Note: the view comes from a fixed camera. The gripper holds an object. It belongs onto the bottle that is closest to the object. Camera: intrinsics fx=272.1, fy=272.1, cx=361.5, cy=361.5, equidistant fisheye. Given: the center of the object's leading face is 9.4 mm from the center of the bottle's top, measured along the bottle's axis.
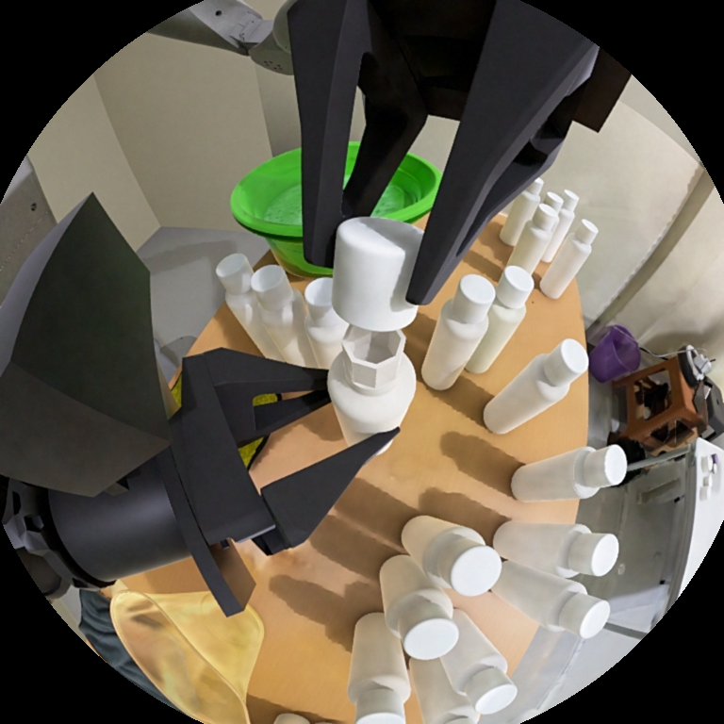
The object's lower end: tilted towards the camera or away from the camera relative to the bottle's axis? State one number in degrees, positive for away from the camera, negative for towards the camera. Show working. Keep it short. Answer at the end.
If it were straight, the object would be seen about 40° from end-on
It's seen about 55° from end-on
Its tail end leans 55 - 40 = 15° away from the camera, so its lower end points towards the camera
Answer: -15
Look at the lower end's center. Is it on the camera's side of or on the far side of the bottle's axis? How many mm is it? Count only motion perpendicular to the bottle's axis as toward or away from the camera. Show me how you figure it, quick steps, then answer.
Lower end at (374, 303), bottle at (373, 339)
Gap along the axis ≈ 9.4 mm
Pushed straight on, it lands at (373, 322)
Its miss has a component of 16.9 px away from the camera
Scale that way ≈ 2.61 px/mm
Offset = 16.9 / 2.61 = 6.5 mm
Answer: 6.5 mm to the far side
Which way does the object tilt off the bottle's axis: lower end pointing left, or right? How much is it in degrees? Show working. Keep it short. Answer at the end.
Lower end at (374, 303)
20 mm back along its center line: (385, 241)
If it were straight, that would be at (375, 250)
The difference has a component of 10.1 px right
At about 4.09 px/mm, that's 10.1 / 4.09 = 2.5 mm
Its tail end leans asin(2.5 / 20) = 7° that way, so its lower end points left
Answer: 7° left
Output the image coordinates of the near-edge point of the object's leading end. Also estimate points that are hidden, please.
(374, 332)
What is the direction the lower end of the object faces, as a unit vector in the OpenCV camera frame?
[-0.12, 0.67, 0.74]
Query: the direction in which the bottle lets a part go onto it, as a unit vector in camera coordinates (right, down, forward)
[0.02, 0.47, 0.88]
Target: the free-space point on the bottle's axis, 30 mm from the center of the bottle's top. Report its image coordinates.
(375, 266)
